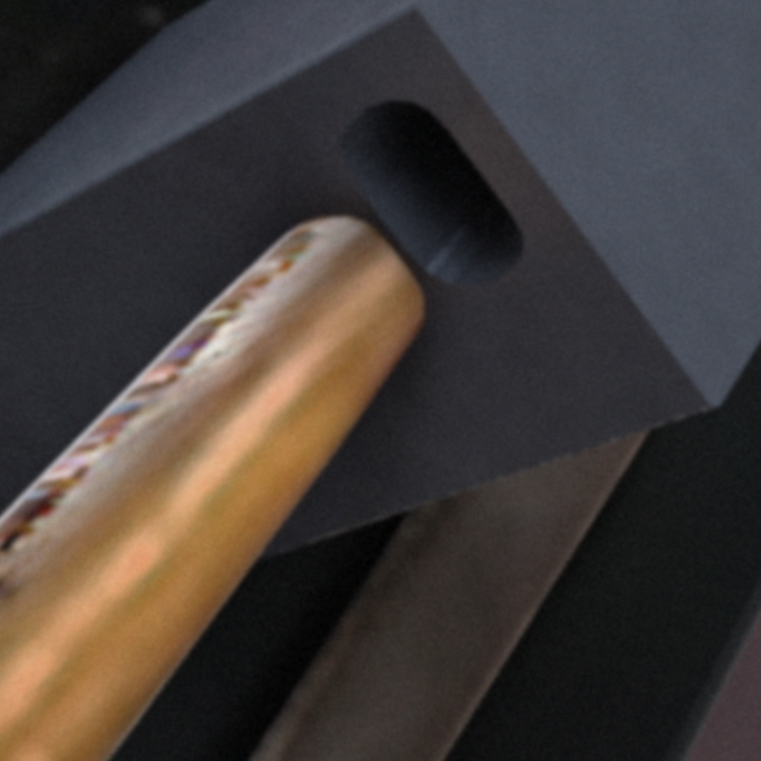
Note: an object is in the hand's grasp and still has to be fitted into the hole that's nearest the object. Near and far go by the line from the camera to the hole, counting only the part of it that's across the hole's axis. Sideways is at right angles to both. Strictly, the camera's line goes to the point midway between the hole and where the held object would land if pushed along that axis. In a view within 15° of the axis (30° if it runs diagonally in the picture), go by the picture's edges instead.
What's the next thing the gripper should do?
Move the object 9.6 mm to the near side. Then slide it straight in.

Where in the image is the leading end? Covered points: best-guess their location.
[364, 268]

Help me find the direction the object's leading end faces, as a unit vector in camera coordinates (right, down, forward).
[0.44, -0.57, 0.70]

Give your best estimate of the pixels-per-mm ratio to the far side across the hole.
10.3

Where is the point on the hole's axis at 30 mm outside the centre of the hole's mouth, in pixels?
[185, 478]

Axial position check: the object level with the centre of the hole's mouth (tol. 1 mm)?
Yes

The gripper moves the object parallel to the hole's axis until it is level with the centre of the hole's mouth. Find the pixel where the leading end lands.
[365, 266]

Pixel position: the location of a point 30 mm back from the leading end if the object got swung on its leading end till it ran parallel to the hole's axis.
[122, 548]

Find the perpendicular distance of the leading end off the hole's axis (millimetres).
9.6 mm
